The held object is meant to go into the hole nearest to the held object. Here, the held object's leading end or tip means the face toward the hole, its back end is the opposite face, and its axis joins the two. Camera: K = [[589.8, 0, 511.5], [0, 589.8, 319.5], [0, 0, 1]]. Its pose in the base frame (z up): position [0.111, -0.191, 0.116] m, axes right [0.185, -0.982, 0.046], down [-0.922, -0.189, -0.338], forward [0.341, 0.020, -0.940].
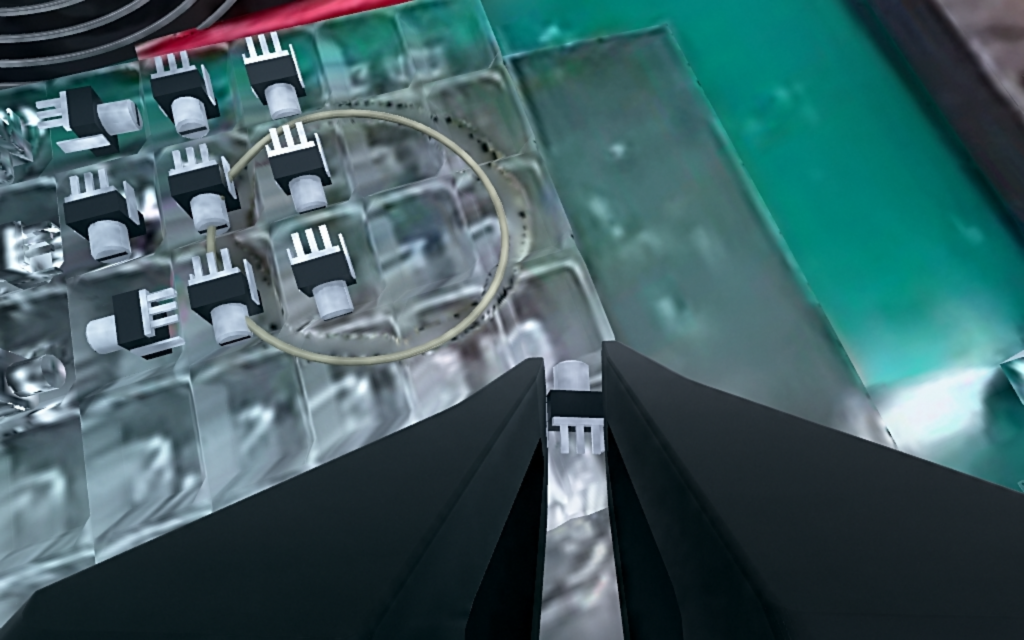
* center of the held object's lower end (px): (567, 419)
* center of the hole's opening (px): (595, 432)
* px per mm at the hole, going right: 5.5
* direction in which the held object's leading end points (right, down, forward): [-0.13, 0.41, 0.90]
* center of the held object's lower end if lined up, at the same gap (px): (597, 431)
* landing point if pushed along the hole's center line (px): (565, 420)

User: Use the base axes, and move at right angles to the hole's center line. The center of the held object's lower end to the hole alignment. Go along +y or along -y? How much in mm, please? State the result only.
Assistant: -y, 6 mm

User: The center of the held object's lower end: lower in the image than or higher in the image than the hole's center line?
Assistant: higher

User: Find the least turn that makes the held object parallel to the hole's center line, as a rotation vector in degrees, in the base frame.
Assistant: [-4, -5, 0]

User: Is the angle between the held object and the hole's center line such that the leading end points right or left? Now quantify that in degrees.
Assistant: left, 5 degrees

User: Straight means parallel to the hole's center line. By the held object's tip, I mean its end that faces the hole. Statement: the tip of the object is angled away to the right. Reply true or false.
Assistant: false

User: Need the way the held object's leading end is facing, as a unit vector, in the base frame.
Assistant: [-0.09, 0.06, -0.99]

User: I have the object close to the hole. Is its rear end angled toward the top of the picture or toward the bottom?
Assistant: Top

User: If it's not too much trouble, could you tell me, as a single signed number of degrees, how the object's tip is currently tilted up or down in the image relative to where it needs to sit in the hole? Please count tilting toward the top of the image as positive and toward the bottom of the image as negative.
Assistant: -5°
